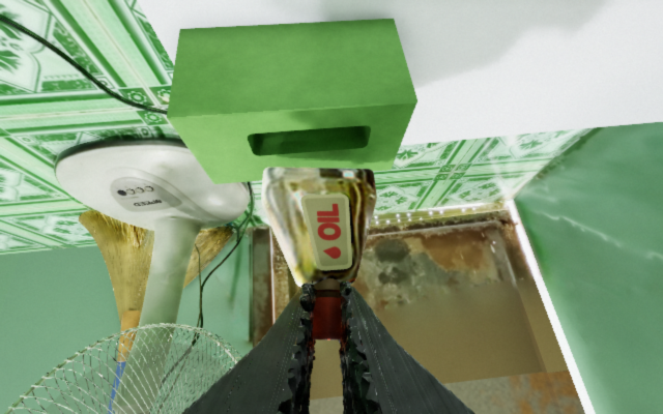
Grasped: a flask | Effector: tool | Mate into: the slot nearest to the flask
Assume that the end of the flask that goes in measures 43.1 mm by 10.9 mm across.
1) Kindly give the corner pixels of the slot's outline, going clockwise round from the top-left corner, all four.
(245, 134), (372, 124), (367, 147), (254, 156)
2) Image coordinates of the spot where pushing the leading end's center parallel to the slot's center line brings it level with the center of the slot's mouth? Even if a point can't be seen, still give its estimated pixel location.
(316, 149)
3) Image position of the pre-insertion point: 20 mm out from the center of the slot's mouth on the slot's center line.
(314, 186)
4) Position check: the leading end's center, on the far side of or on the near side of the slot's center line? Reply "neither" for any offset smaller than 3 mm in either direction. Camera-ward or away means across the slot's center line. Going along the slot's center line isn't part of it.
Far side
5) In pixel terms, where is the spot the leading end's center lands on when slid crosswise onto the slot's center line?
(312, 165)
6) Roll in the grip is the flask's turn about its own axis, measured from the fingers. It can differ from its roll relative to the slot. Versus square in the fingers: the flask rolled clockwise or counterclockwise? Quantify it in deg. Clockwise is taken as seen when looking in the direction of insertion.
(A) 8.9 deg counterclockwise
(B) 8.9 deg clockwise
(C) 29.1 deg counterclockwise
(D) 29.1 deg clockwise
B
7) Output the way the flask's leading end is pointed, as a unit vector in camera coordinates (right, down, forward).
[-0.09, -0.91, 0.41]
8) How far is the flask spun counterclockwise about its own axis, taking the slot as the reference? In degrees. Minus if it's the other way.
-9.1
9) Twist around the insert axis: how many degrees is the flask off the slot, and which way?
9.1°, clockwise
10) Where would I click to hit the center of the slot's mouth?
(310, 141)
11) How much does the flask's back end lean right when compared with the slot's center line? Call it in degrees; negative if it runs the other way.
-0.8
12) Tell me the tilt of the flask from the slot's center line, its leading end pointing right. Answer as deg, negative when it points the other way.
+0.8
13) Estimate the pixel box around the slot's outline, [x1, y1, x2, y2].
[245, 124, 372, 156]
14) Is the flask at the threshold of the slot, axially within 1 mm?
No
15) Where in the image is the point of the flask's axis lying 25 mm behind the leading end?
(324, 232)
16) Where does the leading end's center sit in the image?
(318, 172)
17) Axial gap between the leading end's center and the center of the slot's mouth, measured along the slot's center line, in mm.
11.2 mm
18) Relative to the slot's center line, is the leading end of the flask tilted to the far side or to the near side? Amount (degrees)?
0.6 deg to the far side
